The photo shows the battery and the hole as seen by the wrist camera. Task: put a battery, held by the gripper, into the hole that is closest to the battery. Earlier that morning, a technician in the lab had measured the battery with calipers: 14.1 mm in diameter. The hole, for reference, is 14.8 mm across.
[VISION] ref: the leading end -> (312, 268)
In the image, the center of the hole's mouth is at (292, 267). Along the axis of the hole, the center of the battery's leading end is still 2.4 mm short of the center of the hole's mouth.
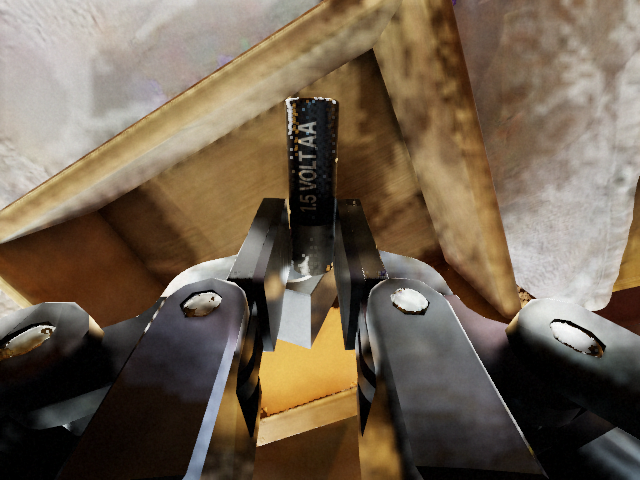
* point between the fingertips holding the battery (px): (312, 227)
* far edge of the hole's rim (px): (292, 257)
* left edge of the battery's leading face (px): (292, 269)
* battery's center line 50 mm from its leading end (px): (312, 101)
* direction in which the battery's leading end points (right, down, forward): [-0.01, 0.91, 0.42]
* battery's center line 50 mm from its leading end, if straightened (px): (313, 101)
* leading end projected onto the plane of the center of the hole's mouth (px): (312, 274)

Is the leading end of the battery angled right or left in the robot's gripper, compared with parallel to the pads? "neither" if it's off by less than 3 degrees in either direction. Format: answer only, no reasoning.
neither

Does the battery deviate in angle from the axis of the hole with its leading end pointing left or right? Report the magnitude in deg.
right, 0.4 degrees

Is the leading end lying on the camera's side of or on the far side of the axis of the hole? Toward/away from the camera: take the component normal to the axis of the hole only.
camera's side

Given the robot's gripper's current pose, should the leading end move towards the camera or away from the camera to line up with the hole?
away
